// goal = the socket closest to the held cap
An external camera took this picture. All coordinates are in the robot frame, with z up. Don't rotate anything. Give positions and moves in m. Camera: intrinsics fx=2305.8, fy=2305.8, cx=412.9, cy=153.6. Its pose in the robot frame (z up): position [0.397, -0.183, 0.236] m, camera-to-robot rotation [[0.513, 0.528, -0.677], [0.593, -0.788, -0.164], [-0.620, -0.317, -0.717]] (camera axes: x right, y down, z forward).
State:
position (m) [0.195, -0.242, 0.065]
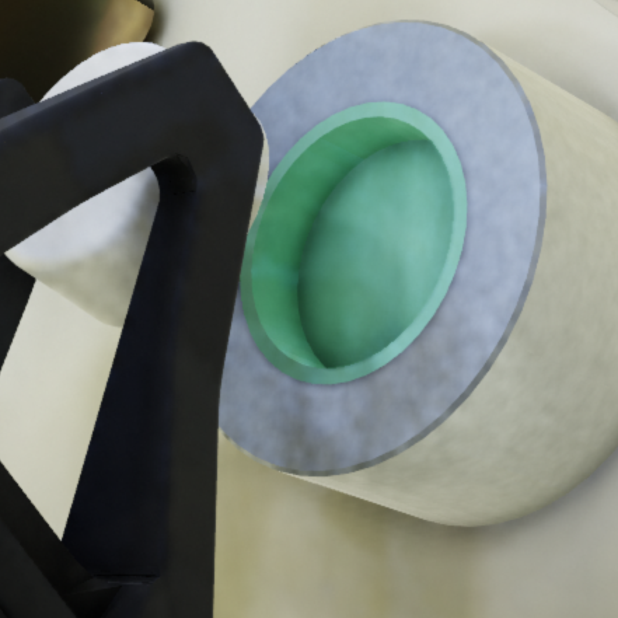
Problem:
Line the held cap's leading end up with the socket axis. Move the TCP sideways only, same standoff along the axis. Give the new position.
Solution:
[0.197, -0.235, 0.065]
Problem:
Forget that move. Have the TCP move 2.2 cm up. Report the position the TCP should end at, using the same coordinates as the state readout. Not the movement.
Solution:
[0.195, -0.242, 0.087]
